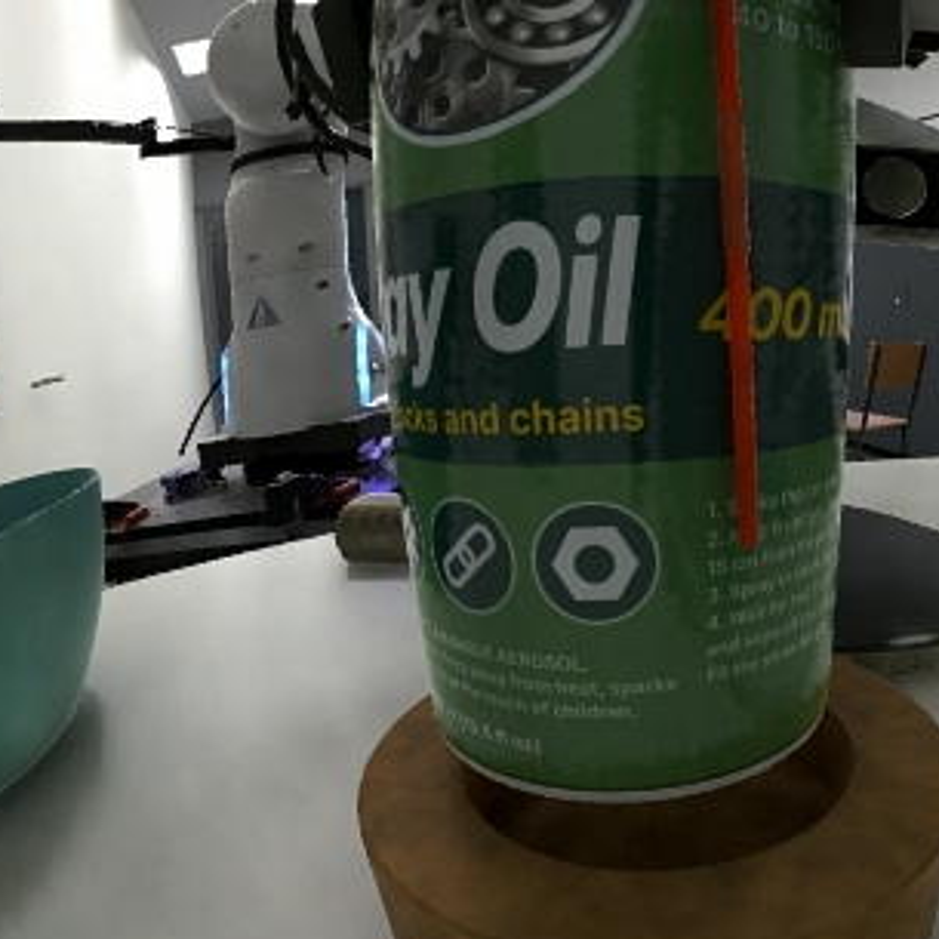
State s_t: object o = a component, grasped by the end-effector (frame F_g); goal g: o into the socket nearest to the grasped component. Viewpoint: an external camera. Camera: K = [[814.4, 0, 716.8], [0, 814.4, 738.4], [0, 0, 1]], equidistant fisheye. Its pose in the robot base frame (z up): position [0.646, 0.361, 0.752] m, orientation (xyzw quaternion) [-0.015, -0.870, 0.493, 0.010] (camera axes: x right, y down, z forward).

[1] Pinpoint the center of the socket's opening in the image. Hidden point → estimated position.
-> [656, 743]

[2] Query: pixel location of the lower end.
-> [631, 693]

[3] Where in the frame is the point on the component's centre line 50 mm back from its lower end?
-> [618, 389]

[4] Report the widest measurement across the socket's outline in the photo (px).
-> 393 px

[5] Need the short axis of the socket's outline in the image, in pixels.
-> 210 px

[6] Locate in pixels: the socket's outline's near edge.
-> [666, 870]

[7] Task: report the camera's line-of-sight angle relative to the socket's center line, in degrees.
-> 59°

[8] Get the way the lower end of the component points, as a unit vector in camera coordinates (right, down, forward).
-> [0.00, 0.85, 0.53]

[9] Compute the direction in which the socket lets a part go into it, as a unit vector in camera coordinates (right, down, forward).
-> [0.00, 0.86, 0.51]

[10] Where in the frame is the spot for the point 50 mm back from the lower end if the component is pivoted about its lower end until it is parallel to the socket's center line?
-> [618, 388]

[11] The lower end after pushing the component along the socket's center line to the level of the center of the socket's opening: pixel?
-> [633, 733]

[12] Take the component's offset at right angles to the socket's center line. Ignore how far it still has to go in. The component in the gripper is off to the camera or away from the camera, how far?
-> Away from the camera, 3.9 mm.

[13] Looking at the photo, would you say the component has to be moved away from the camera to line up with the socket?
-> No

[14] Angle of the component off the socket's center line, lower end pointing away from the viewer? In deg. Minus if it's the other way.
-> 1

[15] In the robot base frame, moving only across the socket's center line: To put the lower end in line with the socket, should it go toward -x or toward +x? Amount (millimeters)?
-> -x, 4.1 mm

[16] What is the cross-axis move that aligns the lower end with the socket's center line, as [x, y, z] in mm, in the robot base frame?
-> [-4.1, 3.7, 0.0]

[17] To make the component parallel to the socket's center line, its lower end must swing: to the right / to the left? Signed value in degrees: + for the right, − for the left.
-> 0

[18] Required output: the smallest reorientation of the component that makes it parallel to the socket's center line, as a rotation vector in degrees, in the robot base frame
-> [1, 0, 0]
